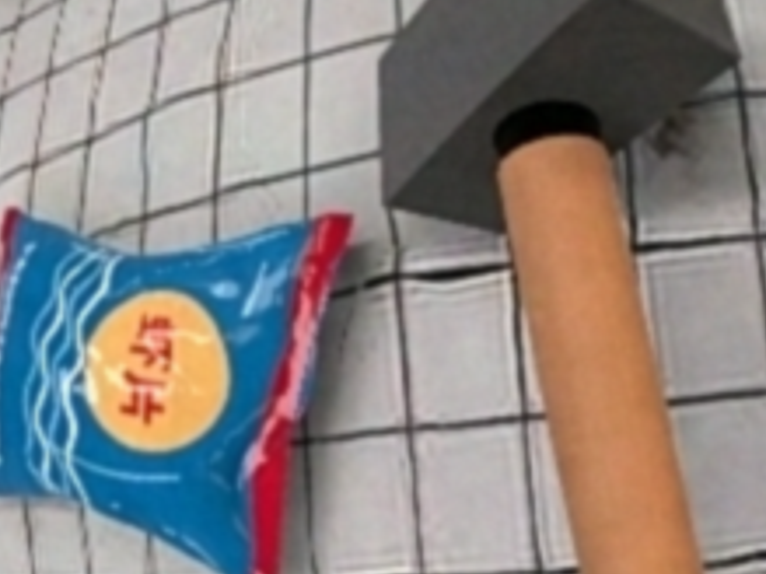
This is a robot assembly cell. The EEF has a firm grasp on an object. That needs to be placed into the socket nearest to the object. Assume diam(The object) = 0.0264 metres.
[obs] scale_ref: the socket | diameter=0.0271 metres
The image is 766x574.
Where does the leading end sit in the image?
(552, 161)
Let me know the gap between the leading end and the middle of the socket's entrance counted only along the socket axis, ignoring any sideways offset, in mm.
10 mm
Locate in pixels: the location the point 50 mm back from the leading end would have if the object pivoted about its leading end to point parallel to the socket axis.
(584, 353)
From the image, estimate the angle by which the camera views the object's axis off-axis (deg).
63 deg
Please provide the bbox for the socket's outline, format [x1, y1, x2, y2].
[491, 99, 601, 166]
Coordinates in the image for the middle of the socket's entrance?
(546, 135)
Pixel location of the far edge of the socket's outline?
(552, 165)
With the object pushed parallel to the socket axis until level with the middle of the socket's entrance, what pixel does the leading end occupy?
(546, 129)
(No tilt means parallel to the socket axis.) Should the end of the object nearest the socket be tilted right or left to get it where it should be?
right
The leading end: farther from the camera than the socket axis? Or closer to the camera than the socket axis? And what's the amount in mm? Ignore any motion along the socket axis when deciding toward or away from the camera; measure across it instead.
closer, 2 mm
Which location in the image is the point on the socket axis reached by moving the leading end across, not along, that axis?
(552, 167)
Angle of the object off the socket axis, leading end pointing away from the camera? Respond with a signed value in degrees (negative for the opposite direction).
-9
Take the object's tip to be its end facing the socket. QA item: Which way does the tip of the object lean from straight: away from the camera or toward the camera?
The tip leans 9° toward the camera.
